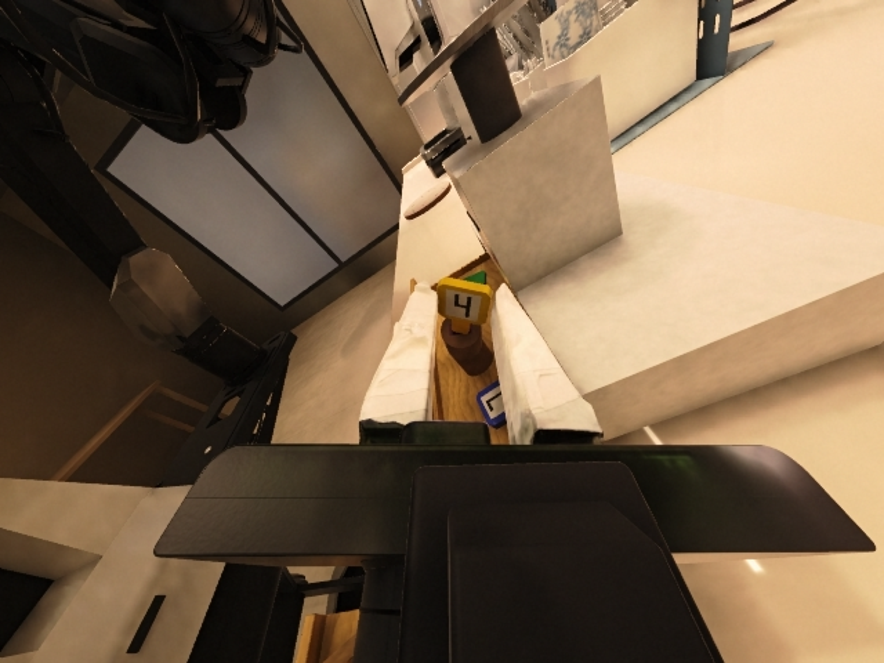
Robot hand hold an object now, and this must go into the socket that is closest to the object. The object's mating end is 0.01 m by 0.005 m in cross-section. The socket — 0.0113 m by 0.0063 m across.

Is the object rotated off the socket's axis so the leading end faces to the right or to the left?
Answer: Left
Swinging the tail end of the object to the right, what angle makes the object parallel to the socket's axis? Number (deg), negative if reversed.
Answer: -10
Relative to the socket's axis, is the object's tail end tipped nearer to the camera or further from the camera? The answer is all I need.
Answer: Further
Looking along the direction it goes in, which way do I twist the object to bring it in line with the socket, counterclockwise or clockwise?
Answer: Twist it 17° counterclockwise.
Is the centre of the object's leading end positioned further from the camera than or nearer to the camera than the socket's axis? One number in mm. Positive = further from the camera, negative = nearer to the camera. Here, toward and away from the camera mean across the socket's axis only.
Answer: -2.2
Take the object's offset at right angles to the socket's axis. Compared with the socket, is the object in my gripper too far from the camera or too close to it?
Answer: It's too close to the camera.
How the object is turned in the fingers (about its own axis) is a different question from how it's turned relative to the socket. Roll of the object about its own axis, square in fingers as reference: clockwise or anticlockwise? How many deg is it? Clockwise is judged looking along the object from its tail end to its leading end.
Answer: 16° clockwise
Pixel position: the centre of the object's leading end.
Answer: [460, 331]
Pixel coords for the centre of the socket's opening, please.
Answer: [460, 329]
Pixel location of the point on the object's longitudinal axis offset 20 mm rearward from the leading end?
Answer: [462, 309]
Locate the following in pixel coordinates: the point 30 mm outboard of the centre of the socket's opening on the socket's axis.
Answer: [455, 305]
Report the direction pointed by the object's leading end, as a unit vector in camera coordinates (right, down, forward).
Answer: [0.00, 0.55, 0.84]
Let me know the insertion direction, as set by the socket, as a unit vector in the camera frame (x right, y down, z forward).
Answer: [0.15, 0.38, 0.91]
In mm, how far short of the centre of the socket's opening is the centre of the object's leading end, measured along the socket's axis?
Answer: 2.2 mm
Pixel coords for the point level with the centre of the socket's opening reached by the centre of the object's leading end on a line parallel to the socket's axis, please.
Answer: [460, 332]
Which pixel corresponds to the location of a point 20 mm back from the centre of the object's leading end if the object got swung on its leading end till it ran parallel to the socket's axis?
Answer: [456, 316]
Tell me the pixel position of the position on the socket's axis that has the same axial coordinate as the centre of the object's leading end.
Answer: [460, 327]
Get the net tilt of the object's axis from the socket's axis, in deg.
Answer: 14
